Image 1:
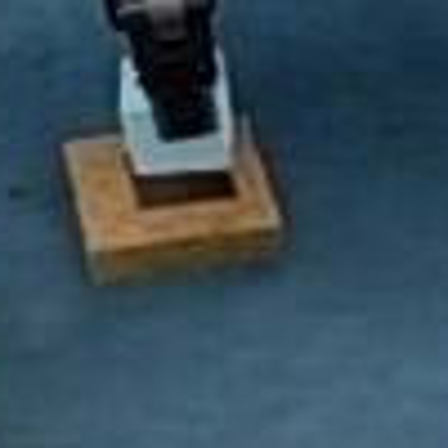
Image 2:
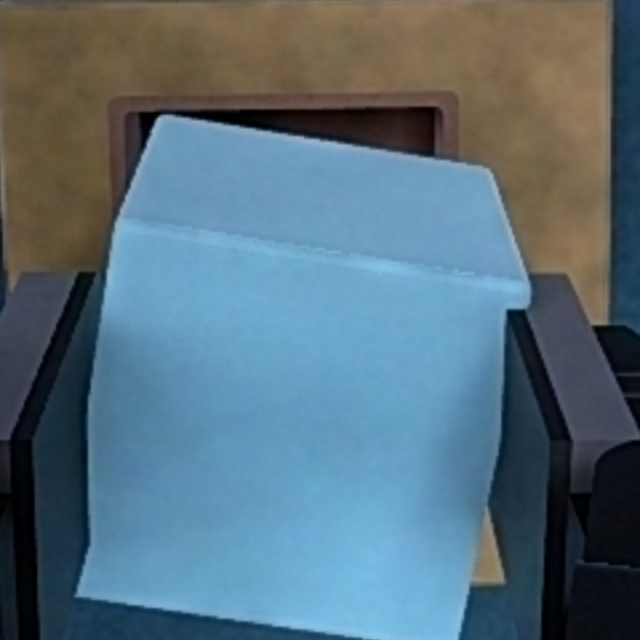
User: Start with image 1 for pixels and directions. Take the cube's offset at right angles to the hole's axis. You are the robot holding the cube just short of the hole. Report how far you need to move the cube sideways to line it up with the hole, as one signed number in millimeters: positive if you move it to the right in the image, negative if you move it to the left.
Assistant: -1.7 mm
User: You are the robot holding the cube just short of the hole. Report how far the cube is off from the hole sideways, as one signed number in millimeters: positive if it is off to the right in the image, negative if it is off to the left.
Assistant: +1.7 mm
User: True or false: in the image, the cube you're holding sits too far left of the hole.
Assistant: False
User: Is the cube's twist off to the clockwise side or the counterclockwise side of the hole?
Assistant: clockwise
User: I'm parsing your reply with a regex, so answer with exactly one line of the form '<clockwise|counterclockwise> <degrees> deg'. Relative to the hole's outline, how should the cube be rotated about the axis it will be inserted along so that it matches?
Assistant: counterclockwise 10.6 deg
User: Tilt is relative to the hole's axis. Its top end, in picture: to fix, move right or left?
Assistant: right
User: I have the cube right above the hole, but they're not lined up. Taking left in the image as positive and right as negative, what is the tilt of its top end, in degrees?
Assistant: 4.8°
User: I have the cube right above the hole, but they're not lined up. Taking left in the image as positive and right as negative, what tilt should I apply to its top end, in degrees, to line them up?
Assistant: -4.8°
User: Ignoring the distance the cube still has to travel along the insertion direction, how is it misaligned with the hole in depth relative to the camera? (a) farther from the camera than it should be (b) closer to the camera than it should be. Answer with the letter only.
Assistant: b
